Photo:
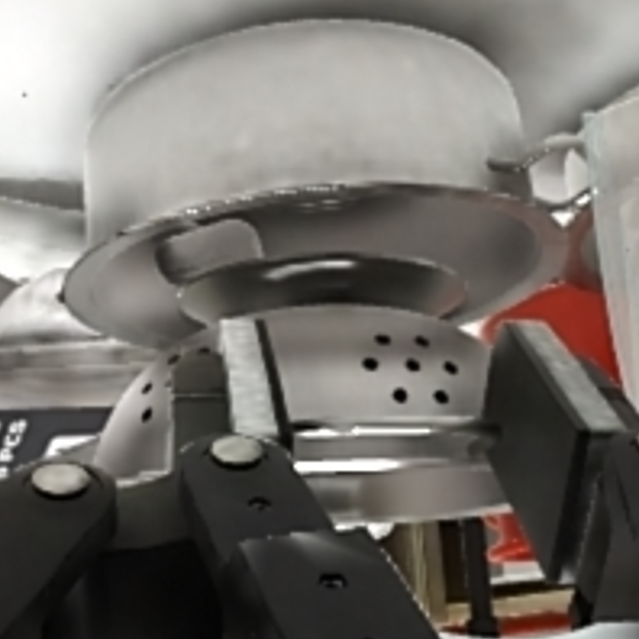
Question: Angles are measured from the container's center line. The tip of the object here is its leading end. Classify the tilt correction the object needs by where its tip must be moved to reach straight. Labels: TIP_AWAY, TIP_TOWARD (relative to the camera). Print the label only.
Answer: TIP_AWAY
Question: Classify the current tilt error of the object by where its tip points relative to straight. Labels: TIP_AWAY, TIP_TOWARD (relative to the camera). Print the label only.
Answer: TIP_TOWARD
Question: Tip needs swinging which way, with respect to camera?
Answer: Away from the camera.
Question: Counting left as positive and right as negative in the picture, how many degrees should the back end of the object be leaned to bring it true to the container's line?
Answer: -4°
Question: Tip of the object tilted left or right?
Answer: Right
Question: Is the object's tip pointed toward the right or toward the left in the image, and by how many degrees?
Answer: Toward the right, 4°
